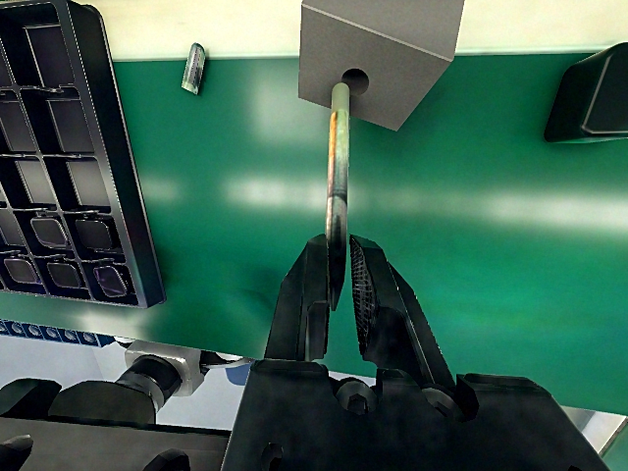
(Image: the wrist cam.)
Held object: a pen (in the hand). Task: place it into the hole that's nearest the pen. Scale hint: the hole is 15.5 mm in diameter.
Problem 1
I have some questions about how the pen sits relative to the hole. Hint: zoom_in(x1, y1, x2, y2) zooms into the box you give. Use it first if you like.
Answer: zoom_in(270, 60, 380, 170)
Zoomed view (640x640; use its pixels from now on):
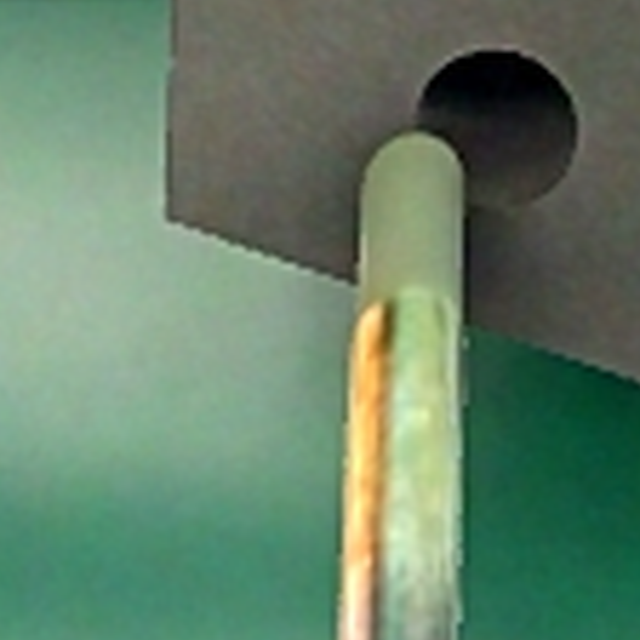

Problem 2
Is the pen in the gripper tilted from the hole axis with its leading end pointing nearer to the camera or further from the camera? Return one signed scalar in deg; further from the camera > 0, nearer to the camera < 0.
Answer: 0

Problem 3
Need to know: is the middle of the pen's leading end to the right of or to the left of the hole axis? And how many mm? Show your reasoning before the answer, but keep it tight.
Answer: Leading end at (413, 172), hole at (494, 134)
Gap along the axis ≈ 2.4 mm
Pushed straight in, it lands at (419, 151)
Its miss has a component of 67.1 px to the left
Scale that way ≈ 10.49 px/mm
Offset = 67.1 / 10.49 = 6.4 mm
Answer: left, 6.4 mm

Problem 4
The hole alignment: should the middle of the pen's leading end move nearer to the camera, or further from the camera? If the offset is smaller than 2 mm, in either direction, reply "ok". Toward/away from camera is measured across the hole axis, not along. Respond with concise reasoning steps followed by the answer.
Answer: Leading end at (413, 172), hole at (494, 134)
Gap along the axis ≈ 2.4 mm
Pushed straight in, it lands at (419, 151)
Its miss has a component of 39.7 px further from the camera
Scale that way ≈ 9.74 px/mm
Offset = 39.7 / 9.74 = 4.1 mm
Answer: nearer
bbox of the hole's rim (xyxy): [414, 50, 578, 208]
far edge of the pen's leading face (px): (403, 214)
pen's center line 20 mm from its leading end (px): (407, 358)
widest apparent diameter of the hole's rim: 167 px
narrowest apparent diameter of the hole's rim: 157 px
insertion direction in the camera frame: [0.27, -0.95, 0.16]
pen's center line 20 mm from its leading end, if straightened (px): (361, 348)
